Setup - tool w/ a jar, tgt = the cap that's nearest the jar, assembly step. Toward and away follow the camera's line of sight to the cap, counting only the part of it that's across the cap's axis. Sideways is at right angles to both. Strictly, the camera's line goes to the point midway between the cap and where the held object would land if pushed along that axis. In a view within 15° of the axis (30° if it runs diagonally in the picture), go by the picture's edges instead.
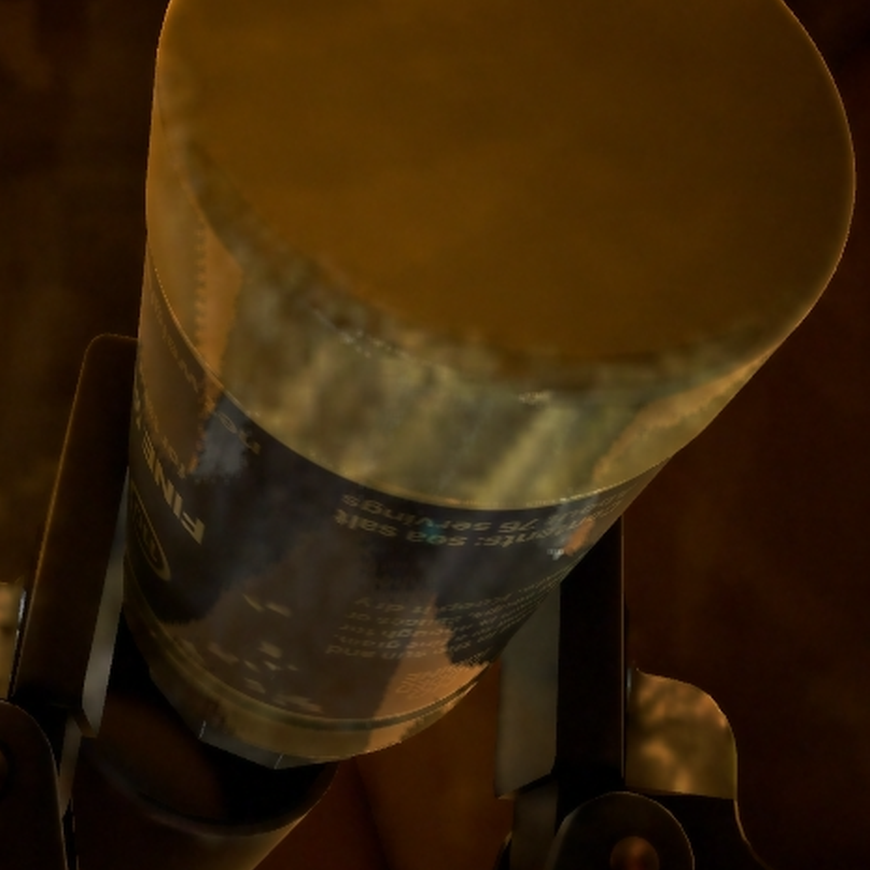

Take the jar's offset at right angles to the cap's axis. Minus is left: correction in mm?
-4 mm
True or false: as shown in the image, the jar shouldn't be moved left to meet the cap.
False
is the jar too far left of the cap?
no
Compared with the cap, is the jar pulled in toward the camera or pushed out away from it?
Pushed out
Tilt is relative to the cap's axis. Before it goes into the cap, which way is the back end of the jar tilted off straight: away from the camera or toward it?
The back end is tilted 24° toward the camera.
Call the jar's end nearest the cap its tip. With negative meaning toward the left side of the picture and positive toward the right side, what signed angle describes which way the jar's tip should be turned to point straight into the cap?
-6°
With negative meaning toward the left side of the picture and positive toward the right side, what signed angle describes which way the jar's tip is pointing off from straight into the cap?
+6°
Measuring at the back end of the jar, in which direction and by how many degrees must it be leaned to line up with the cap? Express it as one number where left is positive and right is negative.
-6°
